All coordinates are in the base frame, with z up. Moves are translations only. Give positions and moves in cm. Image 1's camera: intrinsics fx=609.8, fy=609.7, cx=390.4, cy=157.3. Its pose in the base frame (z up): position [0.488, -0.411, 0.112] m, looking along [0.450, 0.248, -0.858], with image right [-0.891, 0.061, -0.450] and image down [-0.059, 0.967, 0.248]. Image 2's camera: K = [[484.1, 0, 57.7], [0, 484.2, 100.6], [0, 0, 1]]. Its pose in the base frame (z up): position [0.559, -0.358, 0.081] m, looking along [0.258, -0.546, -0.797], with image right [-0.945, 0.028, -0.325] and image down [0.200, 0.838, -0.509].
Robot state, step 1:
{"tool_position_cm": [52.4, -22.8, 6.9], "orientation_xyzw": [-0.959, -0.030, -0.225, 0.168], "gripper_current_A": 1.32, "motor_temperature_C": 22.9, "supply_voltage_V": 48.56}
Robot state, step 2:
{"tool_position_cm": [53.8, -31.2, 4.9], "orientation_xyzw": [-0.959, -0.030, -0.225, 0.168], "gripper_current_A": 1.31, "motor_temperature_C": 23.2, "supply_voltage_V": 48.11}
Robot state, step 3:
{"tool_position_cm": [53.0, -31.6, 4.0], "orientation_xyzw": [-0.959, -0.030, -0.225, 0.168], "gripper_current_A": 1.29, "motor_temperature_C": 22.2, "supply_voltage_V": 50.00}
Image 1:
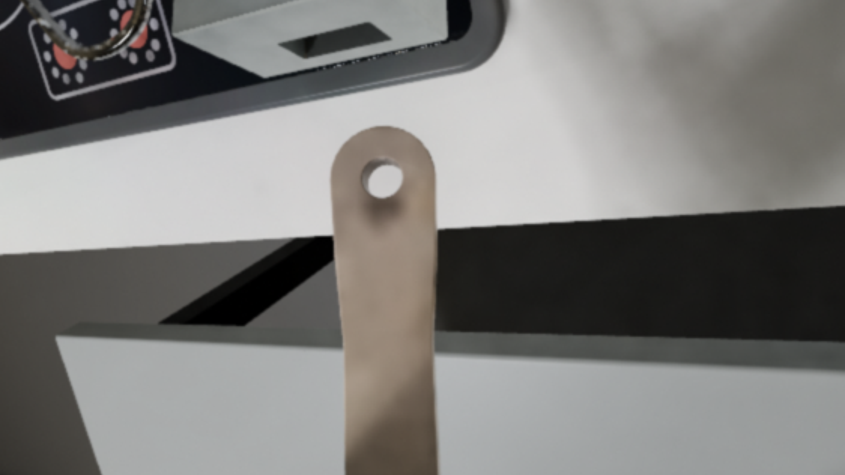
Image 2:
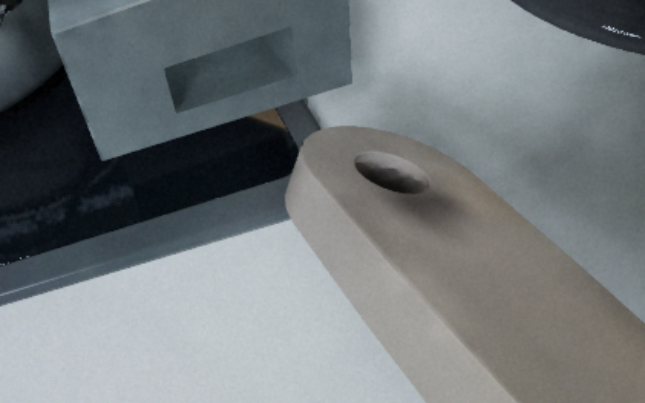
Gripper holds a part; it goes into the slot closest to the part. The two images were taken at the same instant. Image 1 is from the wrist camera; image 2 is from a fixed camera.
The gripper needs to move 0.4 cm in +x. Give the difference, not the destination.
[0.4, 0.0, 0.0]

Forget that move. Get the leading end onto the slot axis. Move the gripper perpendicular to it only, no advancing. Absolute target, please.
[53.7, -31.7, 4.6]
